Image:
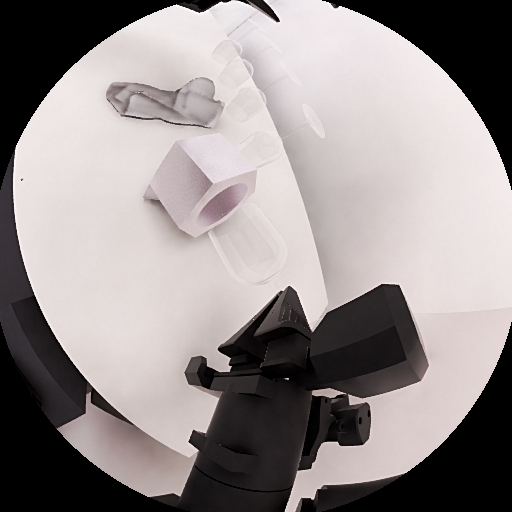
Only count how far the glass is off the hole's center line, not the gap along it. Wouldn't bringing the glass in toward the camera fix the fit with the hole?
Yes

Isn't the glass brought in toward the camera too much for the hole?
No

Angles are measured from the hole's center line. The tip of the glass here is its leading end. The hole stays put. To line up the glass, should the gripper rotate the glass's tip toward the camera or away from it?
Rotate the tip 6° toward the camera.

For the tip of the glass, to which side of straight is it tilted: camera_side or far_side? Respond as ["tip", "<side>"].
["tip", "far_side"]

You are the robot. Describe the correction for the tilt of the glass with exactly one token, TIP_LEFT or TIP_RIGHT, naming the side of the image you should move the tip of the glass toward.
TIP_LEFT
